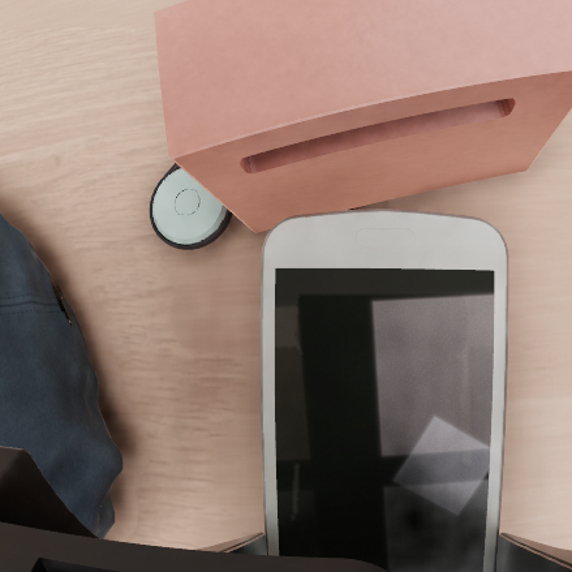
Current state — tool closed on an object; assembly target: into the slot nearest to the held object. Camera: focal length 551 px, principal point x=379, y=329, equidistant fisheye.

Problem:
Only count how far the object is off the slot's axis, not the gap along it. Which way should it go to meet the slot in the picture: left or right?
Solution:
Right
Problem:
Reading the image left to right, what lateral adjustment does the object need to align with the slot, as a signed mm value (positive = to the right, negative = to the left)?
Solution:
+3 mm
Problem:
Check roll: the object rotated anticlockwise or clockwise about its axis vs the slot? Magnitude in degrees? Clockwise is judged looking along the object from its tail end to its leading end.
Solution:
0°
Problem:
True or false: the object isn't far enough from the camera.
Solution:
False
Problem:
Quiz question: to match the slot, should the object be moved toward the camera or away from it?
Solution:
Toward it
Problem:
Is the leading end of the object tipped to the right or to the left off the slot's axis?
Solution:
Right
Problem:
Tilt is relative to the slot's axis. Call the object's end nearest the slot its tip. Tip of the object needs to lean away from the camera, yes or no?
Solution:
Yes
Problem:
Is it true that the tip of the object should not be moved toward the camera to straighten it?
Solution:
Yes
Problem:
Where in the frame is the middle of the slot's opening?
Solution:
x=379, y=132
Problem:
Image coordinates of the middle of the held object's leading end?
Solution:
x=385, y=209
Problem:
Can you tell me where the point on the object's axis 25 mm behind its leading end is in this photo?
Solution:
x=384, y=300
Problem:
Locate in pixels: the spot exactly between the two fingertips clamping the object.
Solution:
x=377, y=547
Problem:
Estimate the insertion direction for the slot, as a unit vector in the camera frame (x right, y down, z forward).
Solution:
[-0.23, -0.97, 0.05]
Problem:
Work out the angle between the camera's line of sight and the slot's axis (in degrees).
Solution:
67
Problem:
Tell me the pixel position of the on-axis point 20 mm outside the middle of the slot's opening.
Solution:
x=398, y=206
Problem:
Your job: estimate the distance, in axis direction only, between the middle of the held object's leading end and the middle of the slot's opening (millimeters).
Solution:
15
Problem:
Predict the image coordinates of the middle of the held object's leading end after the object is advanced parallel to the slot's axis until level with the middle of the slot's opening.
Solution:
x=373, y=158
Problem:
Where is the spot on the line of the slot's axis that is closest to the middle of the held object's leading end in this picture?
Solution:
x=393, y=188
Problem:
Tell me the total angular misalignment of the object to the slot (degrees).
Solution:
15
